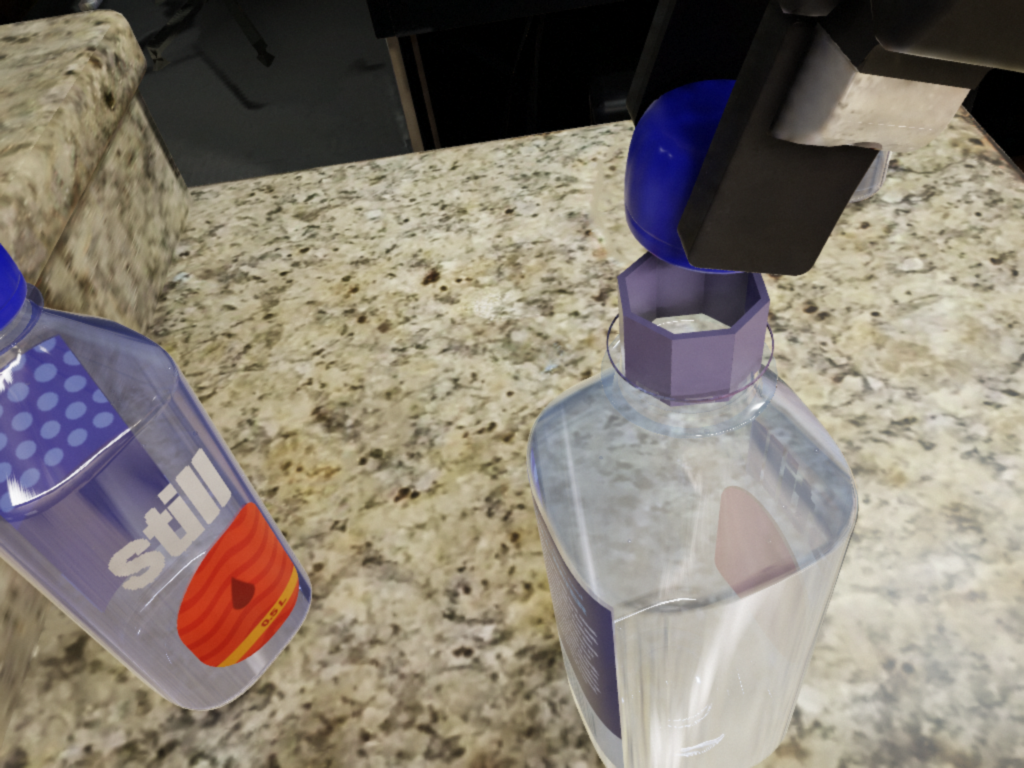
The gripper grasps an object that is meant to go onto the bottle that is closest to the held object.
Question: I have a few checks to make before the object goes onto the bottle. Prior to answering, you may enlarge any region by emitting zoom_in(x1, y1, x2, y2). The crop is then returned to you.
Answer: zoom_in(550, 150, 890, 490)
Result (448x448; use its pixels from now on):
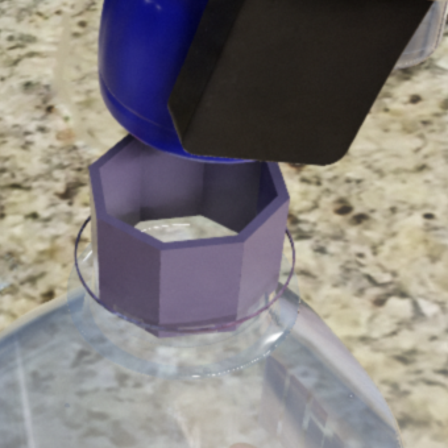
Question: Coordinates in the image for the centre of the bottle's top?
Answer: [185, 181]
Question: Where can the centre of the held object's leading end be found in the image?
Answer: [212, 92]
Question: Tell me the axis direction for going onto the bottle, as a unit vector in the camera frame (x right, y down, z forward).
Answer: [0.13, 0.67, 0.73]
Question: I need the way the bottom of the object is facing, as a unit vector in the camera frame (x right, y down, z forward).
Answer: [0.04, 0.65, 0.75]
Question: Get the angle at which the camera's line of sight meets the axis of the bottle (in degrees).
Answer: 49
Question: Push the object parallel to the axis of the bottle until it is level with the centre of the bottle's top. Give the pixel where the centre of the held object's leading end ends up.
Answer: [211, 119]
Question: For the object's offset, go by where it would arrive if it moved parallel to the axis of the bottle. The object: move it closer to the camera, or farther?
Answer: Closer
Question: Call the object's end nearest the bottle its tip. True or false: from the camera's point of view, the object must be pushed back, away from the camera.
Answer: False
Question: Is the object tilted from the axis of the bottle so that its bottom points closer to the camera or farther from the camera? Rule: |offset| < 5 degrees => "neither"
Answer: neither
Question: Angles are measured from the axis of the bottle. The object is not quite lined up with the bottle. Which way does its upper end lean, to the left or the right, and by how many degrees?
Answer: To the right, 5°
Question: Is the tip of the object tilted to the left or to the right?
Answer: The tip is tilted to the left.
